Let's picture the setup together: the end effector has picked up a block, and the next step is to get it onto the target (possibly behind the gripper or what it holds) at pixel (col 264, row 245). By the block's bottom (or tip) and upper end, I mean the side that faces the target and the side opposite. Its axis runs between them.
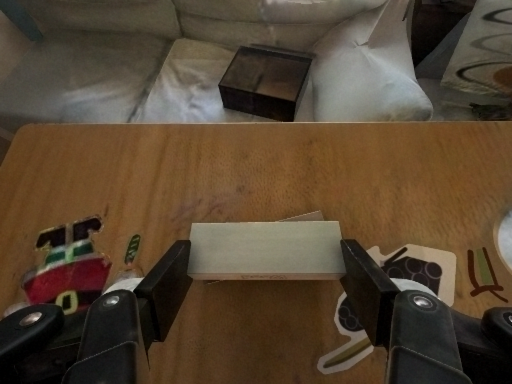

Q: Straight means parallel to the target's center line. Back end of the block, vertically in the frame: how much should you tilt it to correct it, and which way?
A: 12°, down
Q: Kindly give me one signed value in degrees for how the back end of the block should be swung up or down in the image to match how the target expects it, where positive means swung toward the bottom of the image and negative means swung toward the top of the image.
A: +12°
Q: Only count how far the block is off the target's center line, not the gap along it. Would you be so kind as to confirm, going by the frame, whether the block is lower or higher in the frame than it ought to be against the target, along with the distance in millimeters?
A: Lower, 5.3 mm
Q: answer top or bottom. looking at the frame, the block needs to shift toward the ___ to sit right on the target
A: top
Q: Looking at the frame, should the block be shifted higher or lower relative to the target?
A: Higher
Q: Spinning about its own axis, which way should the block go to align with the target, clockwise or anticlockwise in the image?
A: It should go anticlockwise.
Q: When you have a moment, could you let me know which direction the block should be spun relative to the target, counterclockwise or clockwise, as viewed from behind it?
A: Counterclockwise
